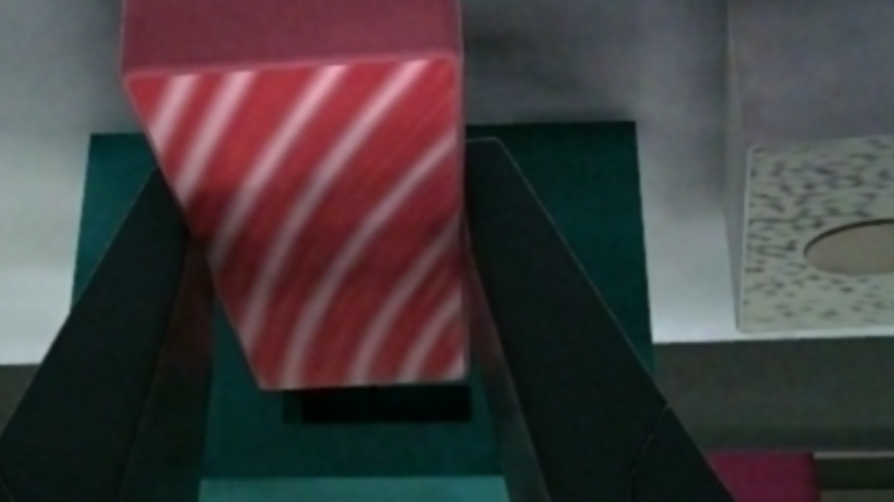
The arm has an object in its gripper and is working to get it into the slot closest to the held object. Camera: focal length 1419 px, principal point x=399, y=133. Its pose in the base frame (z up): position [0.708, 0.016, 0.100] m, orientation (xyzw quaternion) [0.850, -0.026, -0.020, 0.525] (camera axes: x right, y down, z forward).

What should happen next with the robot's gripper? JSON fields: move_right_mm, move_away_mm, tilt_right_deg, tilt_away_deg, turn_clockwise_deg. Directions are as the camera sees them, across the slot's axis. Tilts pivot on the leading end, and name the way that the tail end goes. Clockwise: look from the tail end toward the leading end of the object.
{"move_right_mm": 0.4, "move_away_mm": 3.2, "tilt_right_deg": -1, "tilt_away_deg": -1, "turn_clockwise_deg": 3}

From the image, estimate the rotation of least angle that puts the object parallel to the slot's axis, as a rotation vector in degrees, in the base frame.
[1, 0, 1]

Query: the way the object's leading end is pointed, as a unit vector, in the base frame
[-0.02, -1.00, 0.02]

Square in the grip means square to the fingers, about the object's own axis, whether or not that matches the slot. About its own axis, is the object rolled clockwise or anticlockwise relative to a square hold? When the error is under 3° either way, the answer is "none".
none

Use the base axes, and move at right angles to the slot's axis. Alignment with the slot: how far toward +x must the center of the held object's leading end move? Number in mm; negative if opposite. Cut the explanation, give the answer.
-1

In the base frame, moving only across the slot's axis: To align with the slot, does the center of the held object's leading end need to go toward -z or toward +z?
-z

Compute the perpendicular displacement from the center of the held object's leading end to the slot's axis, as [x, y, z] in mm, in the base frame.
[-0.5, 0.0, -3.1]

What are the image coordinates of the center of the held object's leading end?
x=363, y=345

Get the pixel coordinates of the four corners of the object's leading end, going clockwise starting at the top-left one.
x=259, y=312, x=464, y=300, x=470, y=380, x=259, y=392

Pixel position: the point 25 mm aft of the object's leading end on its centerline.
x=345, y=266

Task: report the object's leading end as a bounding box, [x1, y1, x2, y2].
[259, 300, 470, 392]

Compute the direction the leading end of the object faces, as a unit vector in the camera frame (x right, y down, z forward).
[0.05, 0.47, 0.88]

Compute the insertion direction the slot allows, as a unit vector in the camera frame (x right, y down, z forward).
[0.07, 0.45, 0.89]

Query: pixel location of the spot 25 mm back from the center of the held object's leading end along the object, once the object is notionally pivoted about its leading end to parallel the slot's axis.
x=341, y=270

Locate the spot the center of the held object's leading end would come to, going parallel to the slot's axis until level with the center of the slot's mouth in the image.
x=380, y=406
